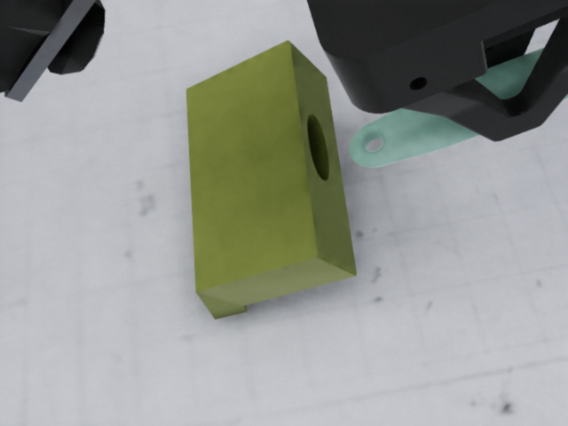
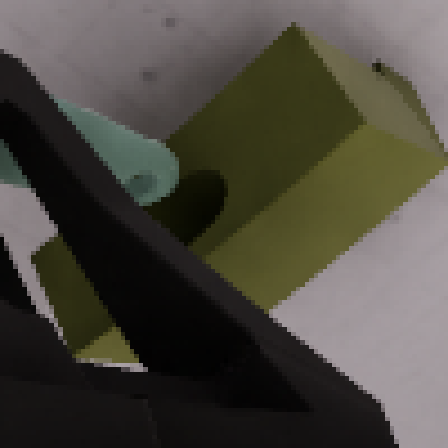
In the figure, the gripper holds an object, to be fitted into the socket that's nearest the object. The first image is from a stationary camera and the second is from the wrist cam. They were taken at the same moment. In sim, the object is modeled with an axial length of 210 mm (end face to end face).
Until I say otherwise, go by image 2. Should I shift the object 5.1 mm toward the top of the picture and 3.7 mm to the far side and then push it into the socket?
No. That move goes the wrong way. Tilt the object's rear end 12° to the near side, pivoting on its leading end. Shift the object 5.1 mm toward the bottom of the picture and 3.7 mm to the far side. Then slide it straight in.
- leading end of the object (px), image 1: (349, 154)
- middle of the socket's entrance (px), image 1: (318, 146)
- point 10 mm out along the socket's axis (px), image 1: (346, 135)
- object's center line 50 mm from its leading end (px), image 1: (514, 88)
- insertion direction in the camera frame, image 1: [-0.85, 0.29, 0.45]
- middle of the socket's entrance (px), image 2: (178, 216)
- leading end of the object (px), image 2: (171, 185)
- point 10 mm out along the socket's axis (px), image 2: (146, 208)
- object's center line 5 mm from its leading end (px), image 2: (150, 179)
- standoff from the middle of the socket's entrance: 9.8 mm
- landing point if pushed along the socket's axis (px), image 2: (202, 193)
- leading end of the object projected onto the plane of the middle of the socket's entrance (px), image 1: (321, 165)
